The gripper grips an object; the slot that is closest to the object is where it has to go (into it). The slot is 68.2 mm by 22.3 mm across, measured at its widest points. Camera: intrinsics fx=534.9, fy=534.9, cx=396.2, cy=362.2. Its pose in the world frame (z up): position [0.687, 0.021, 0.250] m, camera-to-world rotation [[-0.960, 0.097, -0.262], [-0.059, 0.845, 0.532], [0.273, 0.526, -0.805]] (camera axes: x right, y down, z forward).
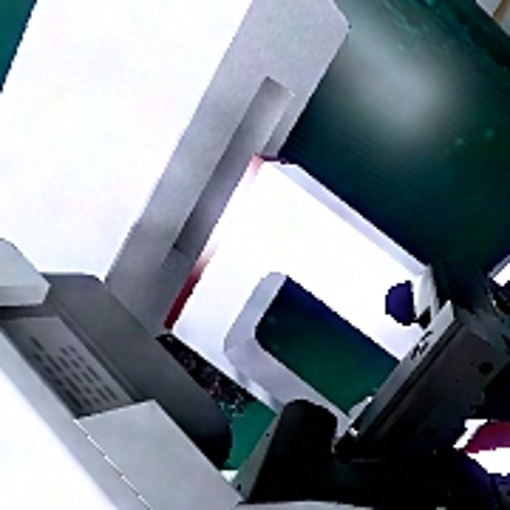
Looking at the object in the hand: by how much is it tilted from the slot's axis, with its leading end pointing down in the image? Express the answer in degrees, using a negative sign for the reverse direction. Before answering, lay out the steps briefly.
Leading end at (222, 243)
50 mm back along its center line: (342, 338)
If it were straight, that would be at (344, 336)
The difference has a component of 2.7 px down in the image
At about 3.07 px/mm, that's 2.7 / 3.07 = 0.9 mm
Its back end leans asin(0.9 / 50) = 1° that way, so its leading end points up in the image
Final answer: -1
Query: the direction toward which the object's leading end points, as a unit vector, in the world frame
[0.69, -0.47, -0.55]
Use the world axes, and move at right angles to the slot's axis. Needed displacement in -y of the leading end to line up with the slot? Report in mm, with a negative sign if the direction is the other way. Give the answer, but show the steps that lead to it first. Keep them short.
Move down in the image ≈ -16.8 mm, along [0.65, 0.72, 0.23]
Move away from the camera ≈ -1.2 mm, along [-0.28, 0.51, -0.81]
y: -16.8 × 0.72 + -1.2 × 0.51 = -12.7 mm
Final answer: 12.7
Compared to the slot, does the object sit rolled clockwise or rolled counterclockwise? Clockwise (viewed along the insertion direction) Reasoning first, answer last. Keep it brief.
Across its leading end, its midline runs from (180, 319) to (270, 156)
Matched to the slot, that would run from (175, 320) to (274, 157)
So it's rolled about 5° counterclockwise
Final answer: counterclockwise
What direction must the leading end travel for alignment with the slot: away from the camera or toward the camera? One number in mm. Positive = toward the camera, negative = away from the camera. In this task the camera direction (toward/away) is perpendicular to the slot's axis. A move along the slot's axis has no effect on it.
1.2
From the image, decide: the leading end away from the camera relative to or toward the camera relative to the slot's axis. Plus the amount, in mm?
1.2 mm away
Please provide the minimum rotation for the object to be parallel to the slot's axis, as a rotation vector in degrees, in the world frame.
[0, -1, 1]
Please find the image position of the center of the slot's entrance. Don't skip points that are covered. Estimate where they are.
(227, 181)
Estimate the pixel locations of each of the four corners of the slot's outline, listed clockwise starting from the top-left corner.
(266, 75), (294, 93), (196, 265), (159, 269)
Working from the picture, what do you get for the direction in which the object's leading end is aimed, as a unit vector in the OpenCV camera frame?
[-0.78, -0.62, 0.01]
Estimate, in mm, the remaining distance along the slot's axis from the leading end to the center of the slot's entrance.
10.2 mm
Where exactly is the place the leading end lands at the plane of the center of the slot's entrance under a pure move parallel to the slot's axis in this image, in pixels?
(197, 224)
